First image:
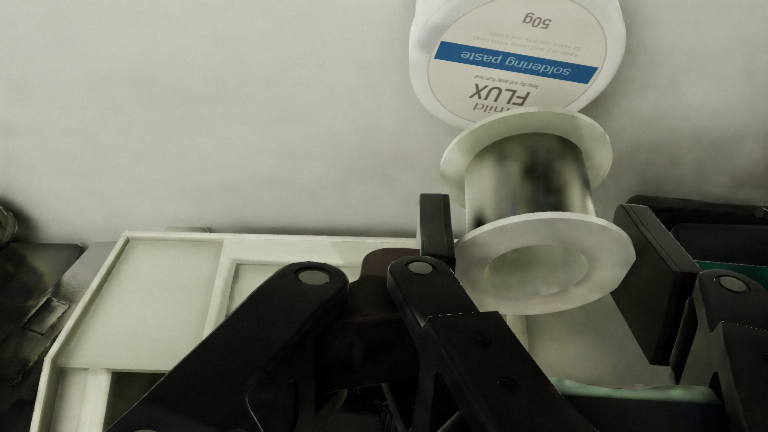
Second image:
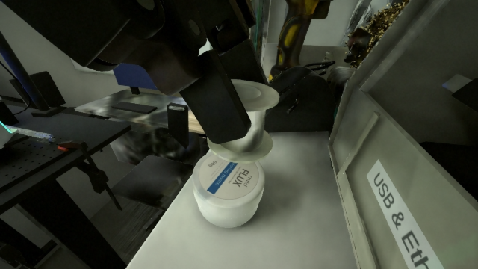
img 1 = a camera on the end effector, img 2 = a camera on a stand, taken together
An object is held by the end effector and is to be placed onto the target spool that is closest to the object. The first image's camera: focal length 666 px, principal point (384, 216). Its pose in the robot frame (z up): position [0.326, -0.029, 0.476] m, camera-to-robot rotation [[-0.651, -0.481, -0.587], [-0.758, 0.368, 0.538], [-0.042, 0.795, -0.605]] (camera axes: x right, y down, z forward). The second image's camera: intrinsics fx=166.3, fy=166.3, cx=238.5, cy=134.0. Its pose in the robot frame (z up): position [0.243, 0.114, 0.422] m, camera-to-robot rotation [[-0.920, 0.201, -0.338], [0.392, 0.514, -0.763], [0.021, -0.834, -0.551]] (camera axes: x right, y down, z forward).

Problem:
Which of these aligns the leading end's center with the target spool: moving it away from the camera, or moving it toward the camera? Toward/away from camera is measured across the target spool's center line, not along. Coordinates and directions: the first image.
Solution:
Toward
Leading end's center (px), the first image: (523, 166)
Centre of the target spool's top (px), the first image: (514, 66)
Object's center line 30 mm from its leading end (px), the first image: (533, 263)
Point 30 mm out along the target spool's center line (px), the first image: (523, 144)
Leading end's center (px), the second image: (239, 140)
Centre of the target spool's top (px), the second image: (228, 171)
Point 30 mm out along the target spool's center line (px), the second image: (228, 139)
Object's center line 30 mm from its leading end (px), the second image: (242, 96)
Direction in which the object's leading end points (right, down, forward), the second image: [-0.04, 0.83, 0.56]
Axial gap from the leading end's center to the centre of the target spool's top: 30.2 mm
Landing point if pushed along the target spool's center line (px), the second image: (238, 172)
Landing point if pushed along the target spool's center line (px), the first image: (514, 87)
